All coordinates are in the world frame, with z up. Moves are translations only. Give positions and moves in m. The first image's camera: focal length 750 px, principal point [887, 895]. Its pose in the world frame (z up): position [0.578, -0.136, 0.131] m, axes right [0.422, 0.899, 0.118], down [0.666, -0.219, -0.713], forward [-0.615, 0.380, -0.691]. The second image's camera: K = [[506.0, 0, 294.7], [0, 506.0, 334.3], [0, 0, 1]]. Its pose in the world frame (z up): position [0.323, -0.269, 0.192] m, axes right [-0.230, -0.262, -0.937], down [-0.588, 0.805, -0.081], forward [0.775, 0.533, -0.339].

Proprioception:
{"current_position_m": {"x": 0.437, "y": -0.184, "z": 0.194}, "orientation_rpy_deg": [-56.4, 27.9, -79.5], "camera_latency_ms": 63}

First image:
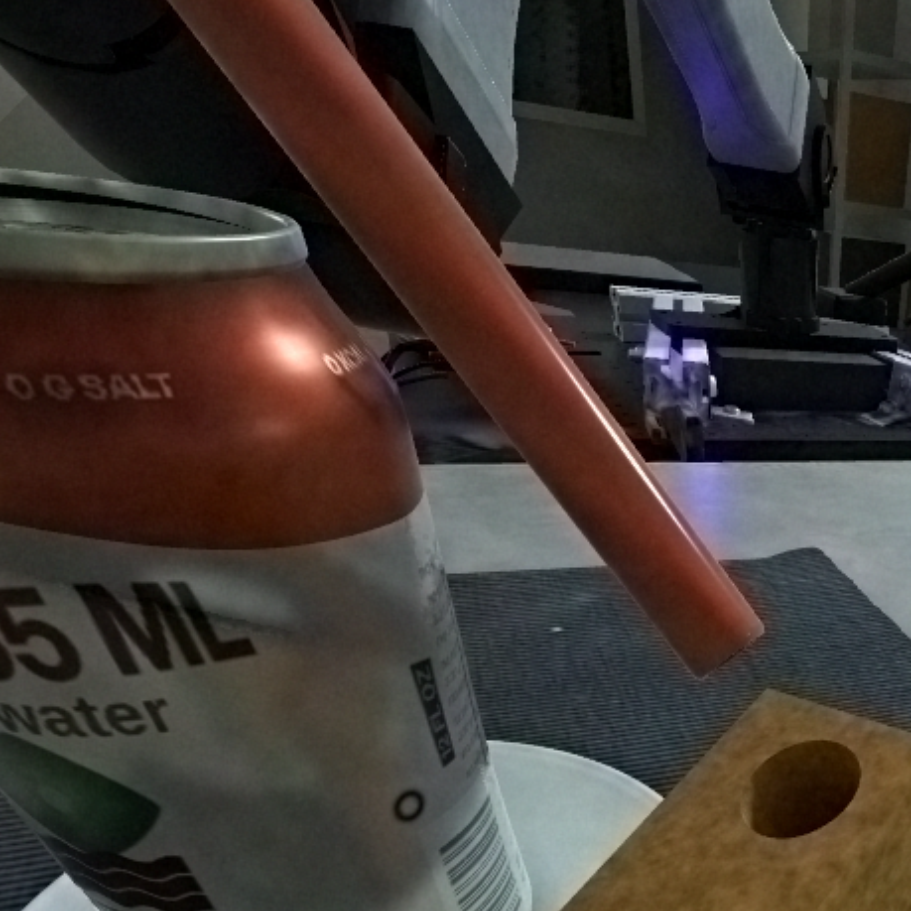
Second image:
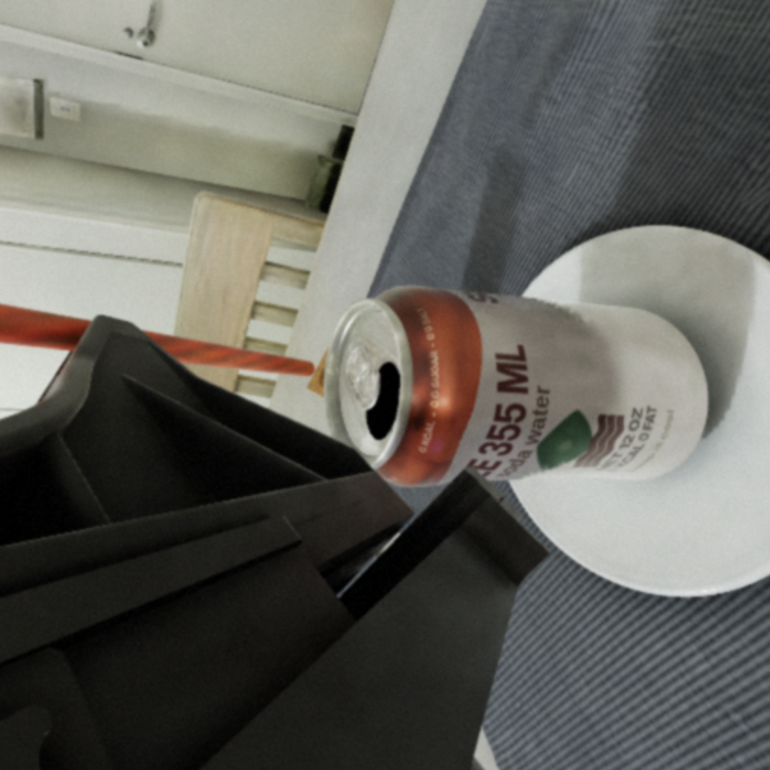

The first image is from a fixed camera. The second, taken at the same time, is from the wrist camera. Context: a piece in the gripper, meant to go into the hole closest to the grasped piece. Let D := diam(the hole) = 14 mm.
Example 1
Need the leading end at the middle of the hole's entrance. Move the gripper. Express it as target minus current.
{"x": 0.003, "y": 0.006, "z": -0.014}
